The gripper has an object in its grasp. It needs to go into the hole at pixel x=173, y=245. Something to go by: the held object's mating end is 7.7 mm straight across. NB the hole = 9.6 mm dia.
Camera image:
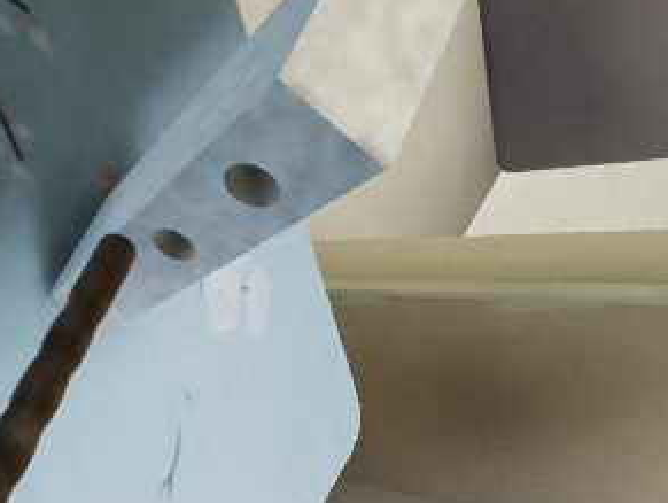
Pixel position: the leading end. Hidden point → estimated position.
[119, 246]

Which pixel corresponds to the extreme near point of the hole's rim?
[180, 233]

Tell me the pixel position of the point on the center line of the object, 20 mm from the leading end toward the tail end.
[76, 323]

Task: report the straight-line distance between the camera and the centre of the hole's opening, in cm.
13.5 cm

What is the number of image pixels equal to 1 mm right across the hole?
5.0

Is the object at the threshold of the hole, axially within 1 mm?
no

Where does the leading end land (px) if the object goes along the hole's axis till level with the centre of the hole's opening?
[139, 210]

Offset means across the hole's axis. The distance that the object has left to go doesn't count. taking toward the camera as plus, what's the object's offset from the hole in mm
+4.8 mm

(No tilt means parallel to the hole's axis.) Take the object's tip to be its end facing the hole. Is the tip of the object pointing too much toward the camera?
No

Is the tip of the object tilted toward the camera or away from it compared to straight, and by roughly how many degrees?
Away from the camera, 13°

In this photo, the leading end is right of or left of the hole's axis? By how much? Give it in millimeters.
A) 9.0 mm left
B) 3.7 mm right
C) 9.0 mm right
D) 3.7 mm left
A

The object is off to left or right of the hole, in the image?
Left
